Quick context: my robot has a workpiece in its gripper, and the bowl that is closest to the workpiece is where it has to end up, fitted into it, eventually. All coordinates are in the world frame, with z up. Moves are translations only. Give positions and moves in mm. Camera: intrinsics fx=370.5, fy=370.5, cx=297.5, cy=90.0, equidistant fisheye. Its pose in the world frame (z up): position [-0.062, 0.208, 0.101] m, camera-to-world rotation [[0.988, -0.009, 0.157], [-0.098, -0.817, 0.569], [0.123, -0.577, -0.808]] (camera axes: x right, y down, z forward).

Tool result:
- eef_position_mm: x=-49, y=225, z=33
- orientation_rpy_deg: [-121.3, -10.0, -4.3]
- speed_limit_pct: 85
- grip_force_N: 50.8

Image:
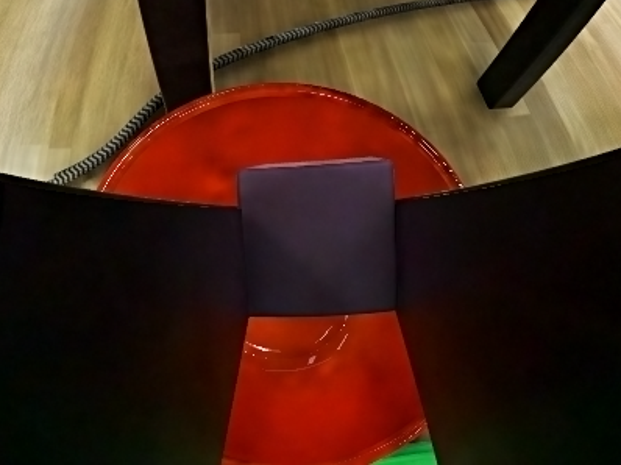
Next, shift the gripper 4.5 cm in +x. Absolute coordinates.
x=-4, y=225, z=33
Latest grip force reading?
50.8 N
